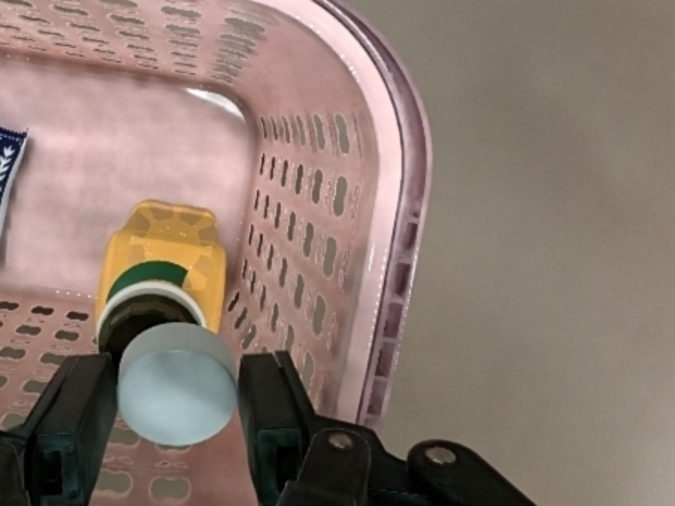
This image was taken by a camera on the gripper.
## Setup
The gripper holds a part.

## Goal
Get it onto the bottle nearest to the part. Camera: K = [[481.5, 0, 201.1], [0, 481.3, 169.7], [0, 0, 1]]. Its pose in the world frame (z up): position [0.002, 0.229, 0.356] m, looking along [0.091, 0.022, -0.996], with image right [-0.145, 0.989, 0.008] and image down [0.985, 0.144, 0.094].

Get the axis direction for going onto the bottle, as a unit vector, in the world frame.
[0.00, 0.00, -1.00]
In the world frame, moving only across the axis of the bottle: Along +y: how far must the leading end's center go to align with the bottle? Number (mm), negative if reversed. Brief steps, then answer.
Move right ≈ -10.9 mm, along [0.00, 1.00, 0.00]
Move farther from the camera ≈ -1.1 mm, along [1.00, 0.00, 0.00]
y: -10.9 × 1.0 + -1.1 × 0.0 = -10.9 mm
Answer: -10.9
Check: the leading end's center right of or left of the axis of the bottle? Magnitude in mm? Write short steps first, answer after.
Leading end at [178, 371], bottle at [148, 355]
Gap along the axis ≈ 5.8 mm
Pushed straight on, it lands at [178, 362]
Its miss has a component of 31.6 px right
Scale that way ≈ 2.89 px/mm
Offset = 31.6 / 2.89 = 10.9 mm
Answer: Right, 10.9 mm
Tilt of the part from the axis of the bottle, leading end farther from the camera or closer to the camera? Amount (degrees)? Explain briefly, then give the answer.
Leading end at [178, 371]
10 mm back along its center line: [177, 393]
If it were straight, that would be at [176, 387]
The difference has a component of 6.6 px farther from the camera
At about 3.04 px/mm, that's 6.6 / 3.04 = 2.2 mm
Its tail end leans asin(2.2 / 10) = 13° that way, so its leading end points closer to the camera
Answer: Closer, 13 deg
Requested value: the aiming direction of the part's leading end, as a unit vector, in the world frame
[-0.22, -0.04, -0.97]
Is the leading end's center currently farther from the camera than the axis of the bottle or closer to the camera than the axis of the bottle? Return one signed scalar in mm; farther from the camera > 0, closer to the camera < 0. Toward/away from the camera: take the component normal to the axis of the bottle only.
+1.1
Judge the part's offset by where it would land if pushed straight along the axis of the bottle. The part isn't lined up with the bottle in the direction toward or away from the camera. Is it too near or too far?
Too far
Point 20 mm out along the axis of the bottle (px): [141, 386]
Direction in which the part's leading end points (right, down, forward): [-0.02, -0.31, 0.95]
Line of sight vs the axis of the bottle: 27 deg
